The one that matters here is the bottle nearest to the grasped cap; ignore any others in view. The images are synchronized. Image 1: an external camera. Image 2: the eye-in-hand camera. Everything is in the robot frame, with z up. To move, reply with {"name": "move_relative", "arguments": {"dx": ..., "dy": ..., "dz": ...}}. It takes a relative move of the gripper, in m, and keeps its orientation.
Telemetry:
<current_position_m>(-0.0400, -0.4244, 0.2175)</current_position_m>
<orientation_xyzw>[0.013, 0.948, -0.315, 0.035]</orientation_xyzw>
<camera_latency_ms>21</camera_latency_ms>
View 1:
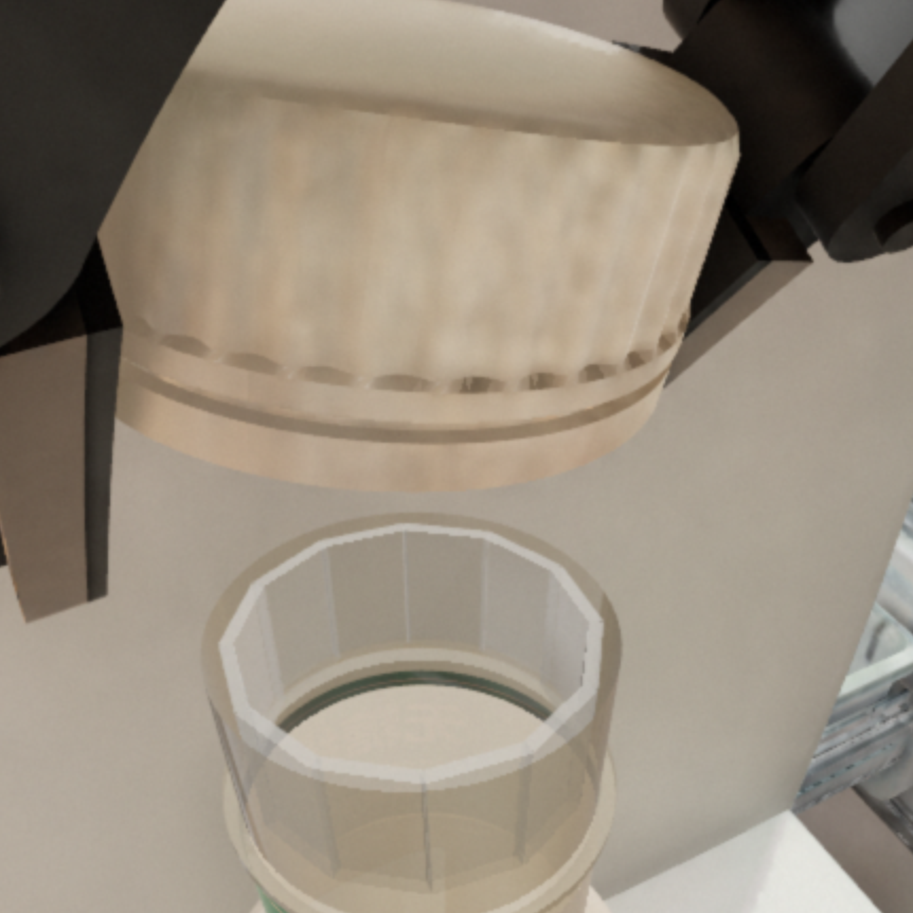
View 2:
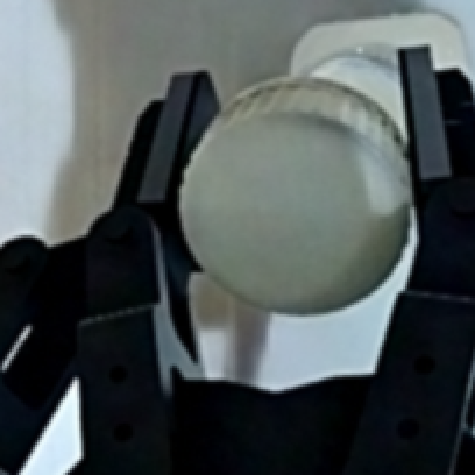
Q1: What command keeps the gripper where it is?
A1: {"name": "move_relative", "arguments": {"dx": 0.0000, "dy": 0.0000, "dz": 0.0000}}
